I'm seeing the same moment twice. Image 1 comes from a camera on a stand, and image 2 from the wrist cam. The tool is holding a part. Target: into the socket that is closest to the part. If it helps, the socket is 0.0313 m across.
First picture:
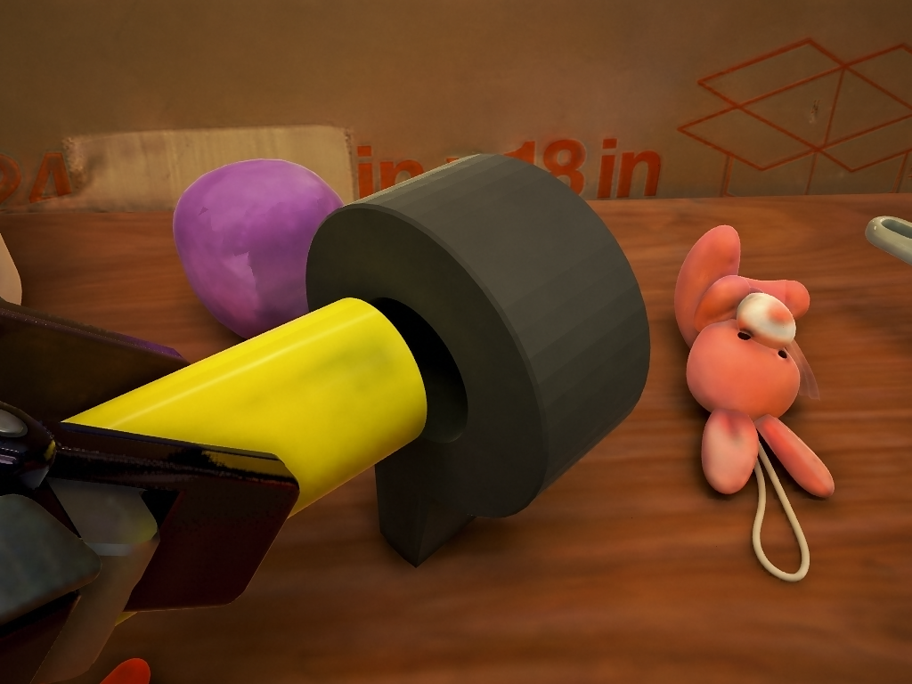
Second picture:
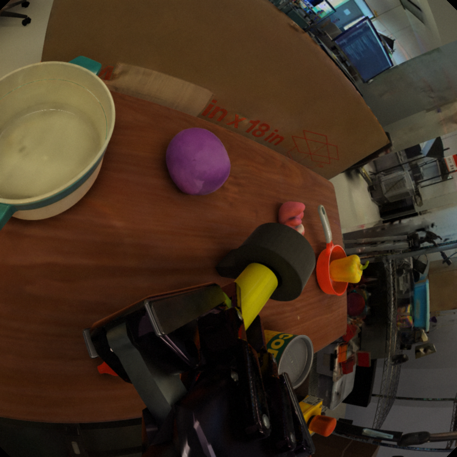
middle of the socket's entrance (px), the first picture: (409, 372)
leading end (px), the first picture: (376, 370)
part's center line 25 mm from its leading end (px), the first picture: (258, 431)
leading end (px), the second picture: (261, 276)
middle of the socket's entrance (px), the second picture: (265, 275)
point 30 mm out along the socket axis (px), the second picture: (246, 301)
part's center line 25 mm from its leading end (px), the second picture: (245, 298)
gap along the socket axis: 5.2 mm
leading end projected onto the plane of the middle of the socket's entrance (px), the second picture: (264, 272)
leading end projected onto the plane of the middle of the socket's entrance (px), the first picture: (396, 358)

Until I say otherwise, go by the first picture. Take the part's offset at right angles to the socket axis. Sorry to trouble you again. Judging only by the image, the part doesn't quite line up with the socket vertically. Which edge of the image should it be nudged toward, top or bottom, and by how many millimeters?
Bottom, 3.6 mm

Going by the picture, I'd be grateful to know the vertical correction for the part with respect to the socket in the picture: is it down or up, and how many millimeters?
Down, 3.6 mm

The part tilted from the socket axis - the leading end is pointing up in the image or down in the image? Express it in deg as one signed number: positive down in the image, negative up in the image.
3

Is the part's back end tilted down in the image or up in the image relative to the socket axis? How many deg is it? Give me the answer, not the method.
up, 3°

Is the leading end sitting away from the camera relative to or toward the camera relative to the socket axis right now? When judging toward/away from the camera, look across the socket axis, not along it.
away

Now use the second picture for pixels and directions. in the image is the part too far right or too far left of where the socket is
too far left

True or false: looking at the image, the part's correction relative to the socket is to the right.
True
